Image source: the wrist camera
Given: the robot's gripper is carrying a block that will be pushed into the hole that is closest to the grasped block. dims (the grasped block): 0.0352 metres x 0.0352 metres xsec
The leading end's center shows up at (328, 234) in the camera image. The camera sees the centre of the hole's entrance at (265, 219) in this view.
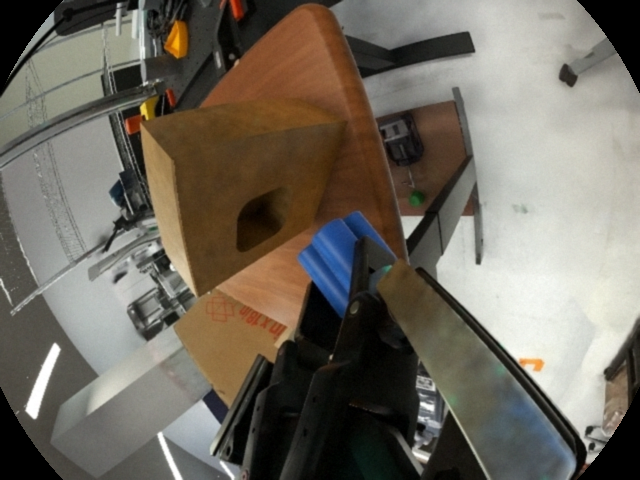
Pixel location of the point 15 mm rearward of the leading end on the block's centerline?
(345, 256)
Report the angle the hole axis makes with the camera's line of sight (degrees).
60°
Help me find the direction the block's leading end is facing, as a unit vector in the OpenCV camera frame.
[-0.59, -0.78, 0.22]
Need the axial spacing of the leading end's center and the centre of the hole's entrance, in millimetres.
33.6 mm
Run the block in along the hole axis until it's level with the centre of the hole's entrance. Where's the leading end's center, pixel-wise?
(285, 200)
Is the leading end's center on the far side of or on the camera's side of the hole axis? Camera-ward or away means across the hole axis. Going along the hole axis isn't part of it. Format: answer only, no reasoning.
Far side
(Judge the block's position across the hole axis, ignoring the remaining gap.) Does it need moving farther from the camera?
No.
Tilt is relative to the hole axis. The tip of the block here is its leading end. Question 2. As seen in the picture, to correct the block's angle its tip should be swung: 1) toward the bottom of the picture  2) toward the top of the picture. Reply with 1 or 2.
1
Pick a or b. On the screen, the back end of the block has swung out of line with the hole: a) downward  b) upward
a
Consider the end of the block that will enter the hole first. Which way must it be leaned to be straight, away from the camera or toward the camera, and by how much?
Away from the camera, 5°
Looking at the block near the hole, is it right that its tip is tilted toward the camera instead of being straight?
Yes
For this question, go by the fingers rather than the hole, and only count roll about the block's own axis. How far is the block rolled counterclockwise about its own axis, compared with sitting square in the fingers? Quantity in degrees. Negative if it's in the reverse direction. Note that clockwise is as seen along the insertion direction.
10
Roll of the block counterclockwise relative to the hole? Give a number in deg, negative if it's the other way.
-5
